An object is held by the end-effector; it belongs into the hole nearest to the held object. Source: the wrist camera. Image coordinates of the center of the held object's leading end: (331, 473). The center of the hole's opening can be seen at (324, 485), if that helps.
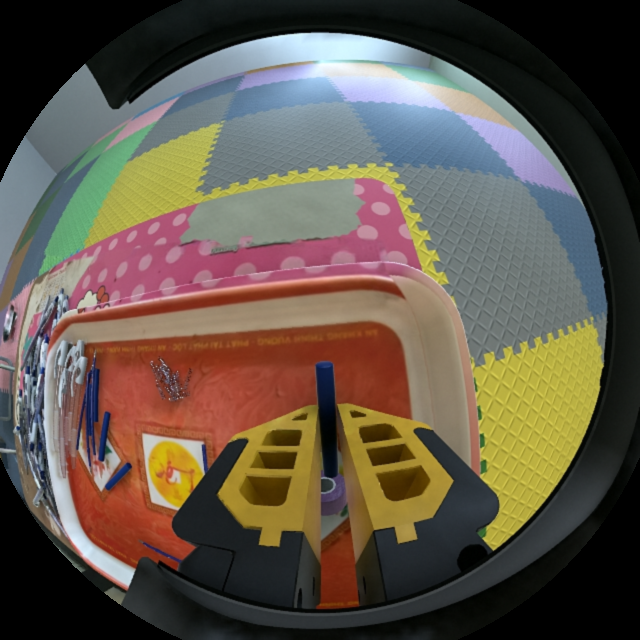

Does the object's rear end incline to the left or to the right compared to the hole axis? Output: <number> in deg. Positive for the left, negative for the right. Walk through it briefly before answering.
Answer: Leading end at (331, 473)
50 mm back along its center line: (325, 376)
If it were straight, that would be at (321, 379)
The difference has a component of 4.2 px to the right
At about 2.81 px/mm, that's 4.2 / 2.81 = 1.5 mm
Its rear end leans asin(1.5 / 50) = 2° that way, so its leading end points to the left
So: -2

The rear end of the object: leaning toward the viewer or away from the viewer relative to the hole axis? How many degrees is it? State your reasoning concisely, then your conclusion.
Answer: Leading end at (331, 473)
50 mm back along its center line: (325, 376)
If it were straight, that would be at (321, 379)
The difference has a component of 2.9 px away from the viewer
At about 1.23 px/mm, that's 2.9 / 1.23 = 2.4 mm
Its rear end leans asin(2.4 / 50) = 3° that way, so its leading end points toward the viewer
So: 3° away

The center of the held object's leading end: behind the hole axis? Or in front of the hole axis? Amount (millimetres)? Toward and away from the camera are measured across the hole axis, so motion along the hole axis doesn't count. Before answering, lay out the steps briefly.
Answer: Leading end at (331, 473), hole at (324, 485)
Gap along the axis ≈ 20.9 mm
Pushed straight in, it lands at (333, 498)
Its miss has a component of 13.9 px toward the viewer
Scale that way ≈ 1.42 px/mm
Offset = 13.9 / 1.42 = 9.8 mm
So: 9.8 mm in front
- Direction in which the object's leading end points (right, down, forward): [0.06, 0.98, 0.17]
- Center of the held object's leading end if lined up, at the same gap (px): (320, 460)
